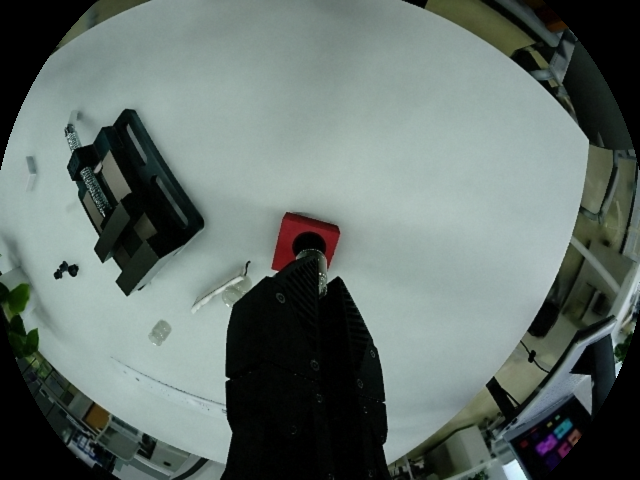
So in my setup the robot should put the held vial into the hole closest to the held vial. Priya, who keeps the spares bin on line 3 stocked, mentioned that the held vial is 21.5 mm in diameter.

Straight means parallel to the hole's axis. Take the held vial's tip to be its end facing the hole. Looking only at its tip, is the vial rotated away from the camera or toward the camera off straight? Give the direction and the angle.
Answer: Toward the camera, 13°
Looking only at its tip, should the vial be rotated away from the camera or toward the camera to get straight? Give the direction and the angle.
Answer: Away from the camera, 13°
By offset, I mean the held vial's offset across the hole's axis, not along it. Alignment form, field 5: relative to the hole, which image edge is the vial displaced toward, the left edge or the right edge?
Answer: Right edge
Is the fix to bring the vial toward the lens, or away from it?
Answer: Toward the lens, 3.3 mm.
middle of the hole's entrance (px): [309, 247]
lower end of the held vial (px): [311, 261]
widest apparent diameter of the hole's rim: 30 px
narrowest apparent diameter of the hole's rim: 27 px
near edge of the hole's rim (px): [310, 233]
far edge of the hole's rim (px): [308, 261]
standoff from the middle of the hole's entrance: 17.0 mm
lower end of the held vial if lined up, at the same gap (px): [308, 256]
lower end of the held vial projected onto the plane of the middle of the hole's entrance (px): [311, 251]
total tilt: 14°
